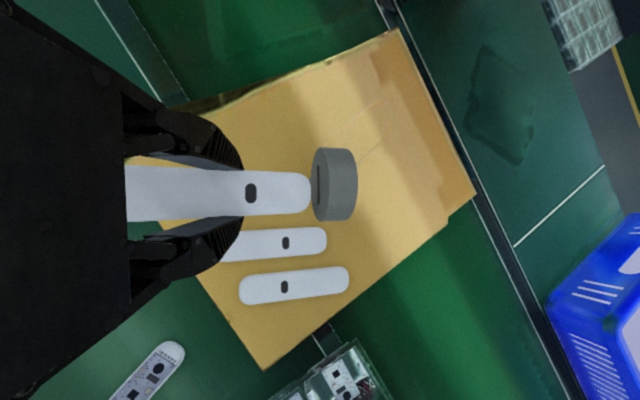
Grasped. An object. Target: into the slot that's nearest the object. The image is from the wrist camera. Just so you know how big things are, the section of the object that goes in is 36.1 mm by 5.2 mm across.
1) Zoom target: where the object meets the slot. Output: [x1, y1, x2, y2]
[170, 70, 400, 300]
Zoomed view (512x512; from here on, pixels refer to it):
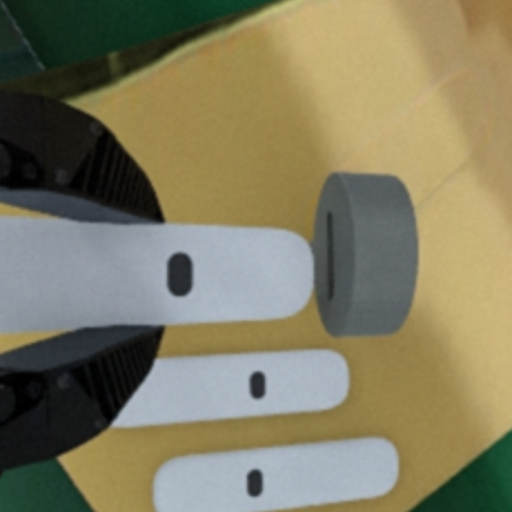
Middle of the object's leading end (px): (313, 273)
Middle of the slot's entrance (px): (330, 255)
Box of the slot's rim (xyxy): [327, 212, 333, 299]
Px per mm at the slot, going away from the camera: 0.6
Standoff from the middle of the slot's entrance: 0.88 cm
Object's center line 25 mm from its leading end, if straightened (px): (257, 274)
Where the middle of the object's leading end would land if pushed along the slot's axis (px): (332, 273)
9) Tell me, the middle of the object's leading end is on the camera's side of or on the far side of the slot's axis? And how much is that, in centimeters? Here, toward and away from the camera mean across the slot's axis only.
Hard to tell from this view: somewhere between 1.10 cm to the camera's side and 0.60 cm to the far side. I'd look again from closer, or from another side.
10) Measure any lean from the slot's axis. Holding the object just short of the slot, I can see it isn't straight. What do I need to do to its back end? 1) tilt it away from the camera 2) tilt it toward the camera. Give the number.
1
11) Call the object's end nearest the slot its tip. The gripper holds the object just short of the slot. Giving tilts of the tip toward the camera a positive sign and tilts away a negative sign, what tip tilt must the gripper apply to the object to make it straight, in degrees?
+15°
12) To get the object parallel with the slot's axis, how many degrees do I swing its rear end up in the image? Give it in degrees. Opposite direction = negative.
0
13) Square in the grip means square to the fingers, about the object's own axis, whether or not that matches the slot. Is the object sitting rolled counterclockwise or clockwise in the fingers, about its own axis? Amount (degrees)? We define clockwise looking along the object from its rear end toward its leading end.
1° clockwise
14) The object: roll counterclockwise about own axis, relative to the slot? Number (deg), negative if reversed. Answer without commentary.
-6
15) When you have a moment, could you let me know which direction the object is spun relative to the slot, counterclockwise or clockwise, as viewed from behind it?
Clockwise
